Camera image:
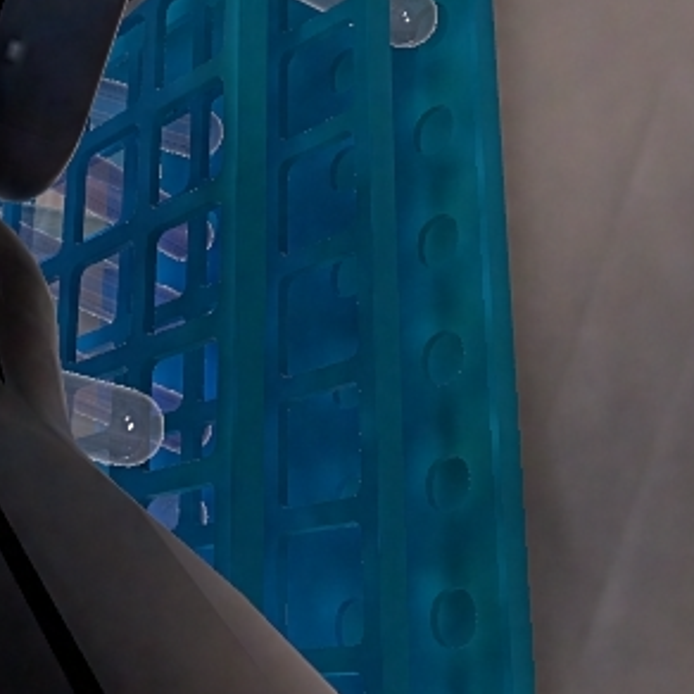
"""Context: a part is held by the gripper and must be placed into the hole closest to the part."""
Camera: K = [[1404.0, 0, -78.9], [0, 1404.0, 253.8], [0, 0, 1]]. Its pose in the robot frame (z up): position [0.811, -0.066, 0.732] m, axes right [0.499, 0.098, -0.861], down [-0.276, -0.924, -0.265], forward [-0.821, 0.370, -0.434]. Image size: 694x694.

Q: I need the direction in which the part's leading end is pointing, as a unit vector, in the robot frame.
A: [0.02, 0.00, -1.00]
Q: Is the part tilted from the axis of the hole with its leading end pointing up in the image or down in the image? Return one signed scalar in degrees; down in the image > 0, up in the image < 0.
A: -0.6
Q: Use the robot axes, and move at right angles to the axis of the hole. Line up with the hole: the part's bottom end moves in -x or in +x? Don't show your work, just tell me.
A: +x
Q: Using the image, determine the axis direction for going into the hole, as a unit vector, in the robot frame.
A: [0.00, 0.00, -1.00]
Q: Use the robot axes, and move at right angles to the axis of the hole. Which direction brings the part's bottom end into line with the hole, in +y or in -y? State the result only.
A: +y
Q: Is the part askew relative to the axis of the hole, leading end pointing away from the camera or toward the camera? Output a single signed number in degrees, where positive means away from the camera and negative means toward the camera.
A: -1.0
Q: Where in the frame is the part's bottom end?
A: (156, 435)
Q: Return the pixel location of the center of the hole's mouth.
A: (176, 404)
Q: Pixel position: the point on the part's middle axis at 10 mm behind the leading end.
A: (103, 421)
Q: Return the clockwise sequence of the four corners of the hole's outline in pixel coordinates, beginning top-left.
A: (141, 359), (217, 333), (215, 455), (136, 473)
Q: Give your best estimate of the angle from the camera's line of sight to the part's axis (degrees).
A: 54.2°
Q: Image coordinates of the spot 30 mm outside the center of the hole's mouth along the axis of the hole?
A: (14, 359)
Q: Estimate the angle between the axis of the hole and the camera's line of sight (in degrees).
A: 52.7°
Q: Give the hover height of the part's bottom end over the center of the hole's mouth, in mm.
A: 2.4 mm
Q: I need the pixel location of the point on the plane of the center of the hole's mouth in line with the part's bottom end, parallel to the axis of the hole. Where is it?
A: (168, 438)
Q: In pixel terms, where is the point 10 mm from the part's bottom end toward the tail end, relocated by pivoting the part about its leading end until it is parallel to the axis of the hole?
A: (103, 421)
